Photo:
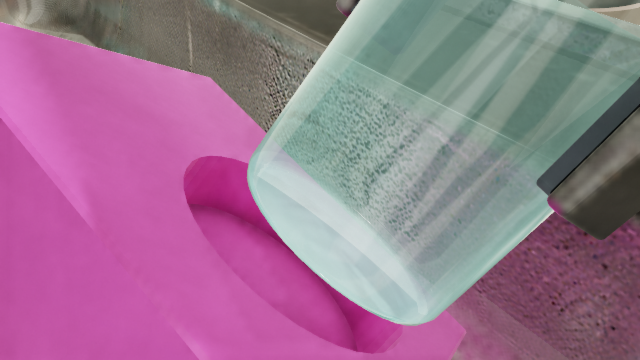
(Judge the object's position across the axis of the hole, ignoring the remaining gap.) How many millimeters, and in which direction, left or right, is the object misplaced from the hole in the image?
5.5 mm, right
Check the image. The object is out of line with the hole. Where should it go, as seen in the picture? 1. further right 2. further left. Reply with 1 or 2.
2
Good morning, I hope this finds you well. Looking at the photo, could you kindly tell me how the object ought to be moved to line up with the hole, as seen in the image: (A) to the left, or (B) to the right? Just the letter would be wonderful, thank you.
A
